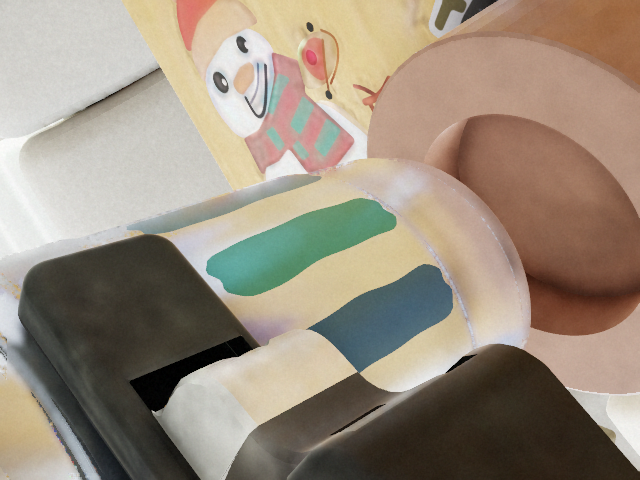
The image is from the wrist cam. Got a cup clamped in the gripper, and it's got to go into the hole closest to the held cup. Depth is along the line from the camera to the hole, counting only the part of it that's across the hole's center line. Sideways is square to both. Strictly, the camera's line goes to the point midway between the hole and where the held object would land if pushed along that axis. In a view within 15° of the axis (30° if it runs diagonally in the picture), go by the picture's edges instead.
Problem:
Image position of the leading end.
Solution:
(414, 282)

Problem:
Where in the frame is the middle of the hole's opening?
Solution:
(522, 231)

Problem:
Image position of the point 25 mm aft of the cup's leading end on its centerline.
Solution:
(352, 320)

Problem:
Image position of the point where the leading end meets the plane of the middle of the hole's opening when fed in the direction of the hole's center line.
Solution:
(499, 206)

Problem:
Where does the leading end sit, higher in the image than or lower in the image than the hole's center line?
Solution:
Higher

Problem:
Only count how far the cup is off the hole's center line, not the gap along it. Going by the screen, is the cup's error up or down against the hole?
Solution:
The error is up on the screen.

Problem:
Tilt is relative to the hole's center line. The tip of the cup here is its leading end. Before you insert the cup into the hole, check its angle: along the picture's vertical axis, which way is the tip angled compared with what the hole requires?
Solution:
Down

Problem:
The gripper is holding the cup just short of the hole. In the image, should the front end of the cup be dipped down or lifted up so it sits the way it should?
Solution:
up

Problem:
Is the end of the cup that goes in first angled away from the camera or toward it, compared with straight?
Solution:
away

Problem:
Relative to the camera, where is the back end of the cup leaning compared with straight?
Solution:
Toward the camera
